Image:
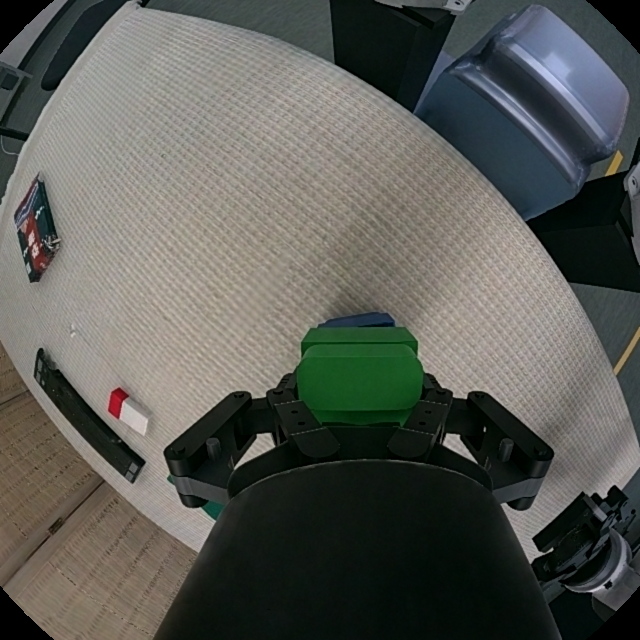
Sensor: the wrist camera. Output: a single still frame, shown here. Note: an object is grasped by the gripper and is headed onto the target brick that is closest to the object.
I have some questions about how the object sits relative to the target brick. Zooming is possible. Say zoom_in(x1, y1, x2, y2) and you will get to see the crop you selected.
zoom_in(260, 240, 460, 440)
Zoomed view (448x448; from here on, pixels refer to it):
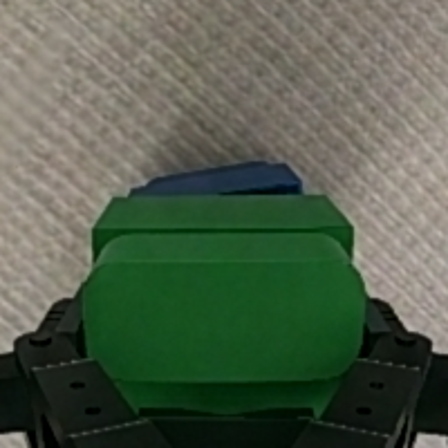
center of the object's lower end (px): [219, 296]
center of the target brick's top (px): [224, 279]
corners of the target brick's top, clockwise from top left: [120, 208], [301, 178], [319, 344], [152, 370]
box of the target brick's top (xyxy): [120, 178, 319, 370]
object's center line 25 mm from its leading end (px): [221, 330]
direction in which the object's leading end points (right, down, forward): [0.11, -0.19, 0.98]
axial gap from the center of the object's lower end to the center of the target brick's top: 31.9 mm
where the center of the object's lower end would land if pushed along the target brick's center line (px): [215, 263]
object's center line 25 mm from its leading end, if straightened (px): [223, 330]
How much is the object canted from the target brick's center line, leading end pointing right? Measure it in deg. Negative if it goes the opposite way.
1
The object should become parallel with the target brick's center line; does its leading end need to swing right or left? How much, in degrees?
1° left
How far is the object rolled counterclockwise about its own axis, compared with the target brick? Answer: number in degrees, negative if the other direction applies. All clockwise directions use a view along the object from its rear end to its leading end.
-9
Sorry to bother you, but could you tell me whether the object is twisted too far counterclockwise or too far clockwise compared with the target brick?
Clockwise
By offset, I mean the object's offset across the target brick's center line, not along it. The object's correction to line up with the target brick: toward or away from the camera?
Away
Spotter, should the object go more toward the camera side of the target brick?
No
